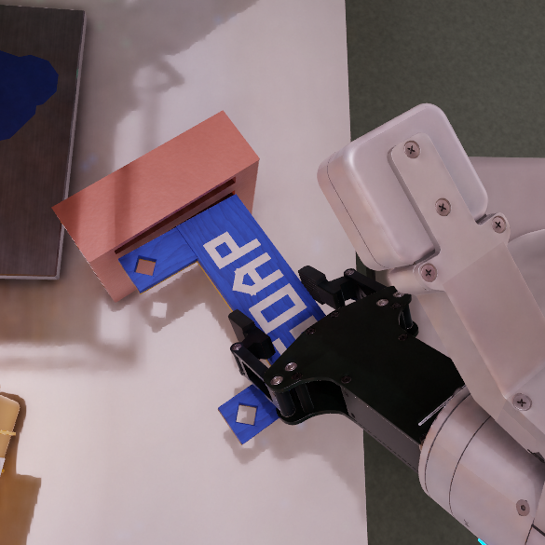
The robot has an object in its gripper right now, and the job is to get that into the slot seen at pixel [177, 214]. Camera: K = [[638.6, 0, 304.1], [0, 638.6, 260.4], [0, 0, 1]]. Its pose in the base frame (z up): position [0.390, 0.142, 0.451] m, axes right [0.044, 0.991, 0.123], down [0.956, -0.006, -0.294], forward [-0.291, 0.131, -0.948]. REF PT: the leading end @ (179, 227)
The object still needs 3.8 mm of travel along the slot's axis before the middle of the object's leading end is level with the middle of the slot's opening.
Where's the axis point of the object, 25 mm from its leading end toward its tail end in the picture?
(201, 259)
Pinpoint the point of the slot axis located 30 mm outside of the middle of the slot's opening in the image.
(205, 254)
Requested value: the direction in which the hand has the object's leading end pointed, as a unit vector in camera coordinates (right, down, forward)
[-0.59, -0.78, 0.20]
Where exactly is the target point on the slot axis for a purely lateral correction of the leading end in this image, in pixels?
(180, 219)
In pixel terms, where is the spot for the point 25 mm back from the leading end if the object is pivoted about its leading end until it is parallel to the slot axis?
(202, 259)
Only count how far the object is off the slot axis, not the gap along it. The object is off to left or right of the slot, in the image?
Left
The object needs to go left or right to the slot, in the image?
Right
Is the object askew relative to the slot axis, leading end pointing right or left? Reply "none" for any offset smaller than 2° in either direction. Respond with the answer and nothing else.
none
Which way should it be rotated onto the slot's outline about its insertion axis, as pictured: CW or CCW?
CCW
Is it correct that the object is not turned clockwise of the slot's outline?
No
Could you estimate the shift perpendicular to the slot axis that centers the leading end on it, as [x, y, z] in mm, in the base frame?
[-1.1, 1.6, 9.8]
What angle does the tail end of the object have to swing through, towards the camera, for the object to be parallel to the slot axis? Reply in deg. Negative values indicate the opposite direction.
-2
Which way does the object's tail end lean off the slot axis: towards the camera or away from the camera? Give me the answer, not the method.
Towards
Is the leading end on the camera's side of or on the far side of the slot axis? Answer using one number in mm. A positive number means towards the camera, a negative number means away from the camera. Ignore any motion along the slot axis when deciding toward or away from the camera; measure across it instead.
-9.4
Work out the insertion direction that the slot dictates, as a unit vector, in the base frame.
[-0.83, -0.56, 0.00]
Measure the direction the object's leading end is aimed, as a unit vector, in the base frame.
[-0.83, -0.55, -0.03]
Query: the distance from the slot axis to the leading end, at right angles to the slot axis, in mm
10.0
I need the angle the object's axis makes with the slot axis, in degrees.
2
